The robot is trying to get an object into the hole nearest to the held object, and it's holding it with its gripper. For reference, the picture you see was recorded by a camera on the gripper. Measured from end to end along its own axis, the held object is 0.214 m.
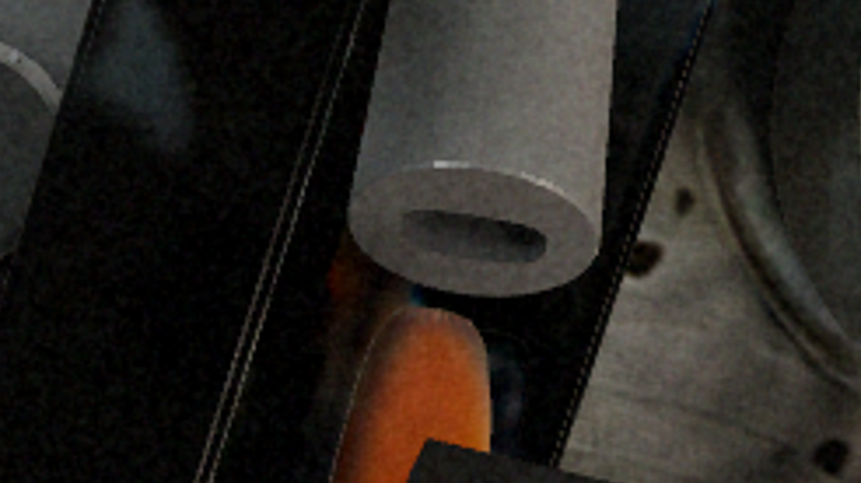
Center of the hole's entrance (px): [470, 237]
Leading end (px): [433, 316]
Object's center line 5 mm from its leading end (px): [428, 357]
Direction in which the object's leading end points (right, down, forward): [0.15, -0.89, 0.43]
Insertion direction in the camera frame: [0.17, -0.86, 0.48]
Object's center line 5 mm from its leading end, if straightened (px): [427, 356]
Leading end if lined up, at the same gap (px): [459, 320]
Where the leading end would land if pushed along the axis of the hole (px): [446, 234]

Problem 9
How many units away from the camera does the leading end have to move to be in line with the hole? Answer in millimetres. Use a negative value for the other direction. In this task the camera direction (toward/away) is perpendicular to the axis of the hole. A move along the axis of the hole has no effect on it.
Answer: -0.1

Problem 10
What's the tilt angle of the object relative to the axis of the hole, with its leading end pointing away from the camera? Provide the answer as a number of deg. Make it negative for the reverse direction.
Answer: -3

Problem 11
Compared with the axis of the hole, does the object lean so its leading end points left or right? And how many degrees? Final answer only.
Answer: 1° left

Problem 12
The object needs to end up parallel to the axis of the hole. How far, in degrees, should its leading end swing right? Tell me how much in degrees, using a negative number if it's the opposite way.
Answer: +1

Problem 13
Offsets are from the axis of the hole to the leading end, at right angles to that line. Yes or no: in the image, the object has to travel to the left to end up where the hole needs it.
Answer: No

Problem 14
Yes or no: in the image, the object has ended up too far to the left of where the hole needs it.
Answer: Yes
